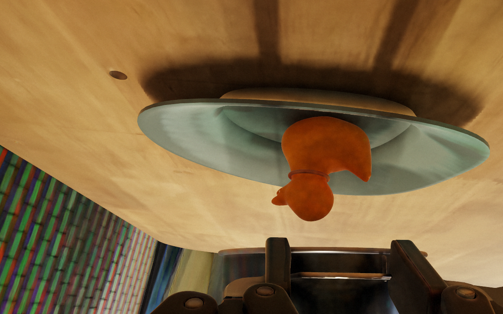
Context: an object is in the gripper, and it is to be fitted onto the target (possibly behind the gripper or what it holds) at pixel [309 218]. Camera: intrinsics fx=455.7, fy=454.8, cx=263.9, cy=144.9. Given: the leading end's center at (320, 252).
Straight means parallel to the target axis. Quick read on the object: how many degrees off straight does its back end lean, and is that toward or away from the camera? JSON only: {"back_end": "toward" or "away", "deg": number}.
{"back_end": "away", "deg": 5.6}
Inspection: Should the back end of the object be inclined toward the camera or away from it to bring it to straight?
The back end should be inclined 5.6° toward the camera.
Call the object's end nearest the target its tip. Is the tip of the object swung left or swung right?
It's swung left.
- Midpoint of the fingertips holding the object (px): (337, 262)
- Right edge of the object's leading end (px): (425, 252)
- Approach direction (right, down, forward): [0.13, -0.93, 0.36]
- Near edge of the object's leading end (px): (324, 245)
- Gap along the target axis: 18 mm
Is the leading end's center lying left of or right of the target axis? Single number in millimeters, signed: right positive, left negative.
+7
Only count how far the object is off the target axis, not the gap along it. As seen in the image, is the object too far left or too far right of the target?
Too far right
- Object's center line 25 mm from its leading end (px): (321, 308)
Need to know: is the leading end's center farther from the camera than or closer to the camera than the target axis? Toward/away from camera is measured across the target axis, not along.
Closer
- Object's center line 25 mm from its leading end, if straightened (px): (315, 307)
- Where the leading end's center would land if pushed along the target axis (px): (323, 215)
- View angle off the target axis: 77.6 degrees
